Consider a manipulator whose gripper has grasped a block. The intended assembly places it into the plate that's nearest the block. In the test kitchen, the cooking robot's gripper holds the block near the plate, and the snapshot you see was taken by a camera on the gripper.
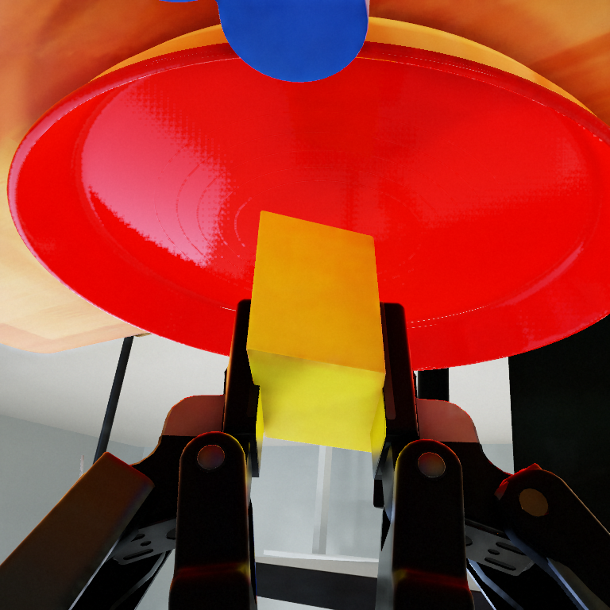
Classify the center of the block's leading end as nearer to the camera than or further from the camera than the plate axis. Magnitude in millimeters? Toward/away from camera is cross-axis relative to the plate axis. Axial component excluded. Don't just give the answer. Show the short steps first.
Leading end at (319, 276), plate at (324, 287)
Gap along the axis ≈ 8.8 mm
Pushed straight in, it lands at (321, 247)
Its miss has a component of 39.7 px nearer to the camera
Scale that way ≈ 1.56 px/mm
Offset = 39.7 / 1.56 = 25.4 mm
Final answer: Nearer, 25.4 mm

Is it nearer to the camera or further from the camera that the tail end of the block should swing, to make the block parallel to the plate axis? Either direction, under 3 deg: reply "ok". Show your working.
If it were straight, the block would be seen about 63° from end-on
It's seen about 48° from end-on
Its tail end leans 63 - 48 = 15° nearer to the camera, so its leading end points further from the camera
Final answer: Further

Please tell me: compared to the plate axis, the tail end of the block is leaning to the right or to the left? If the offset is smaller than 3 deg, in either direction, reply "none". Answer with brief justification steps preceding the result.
Leading end at (319, 276)
30 mm back along its center line: (319, 372)
If it were straight, that would be at (310, 385)
The difference has a component of 7.9 px to the right
At about 4.19 px/mm, that's 7.9 / 4.19 = 1.9 mm
Its tail end leans asin(1.9 / 30) = 4° that way, so its leading end points to the left
Final answer: Right
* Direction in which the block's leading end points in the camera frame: [0.02, -0.78, 0.63]
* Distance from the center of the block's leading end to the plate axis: 25.5 mm
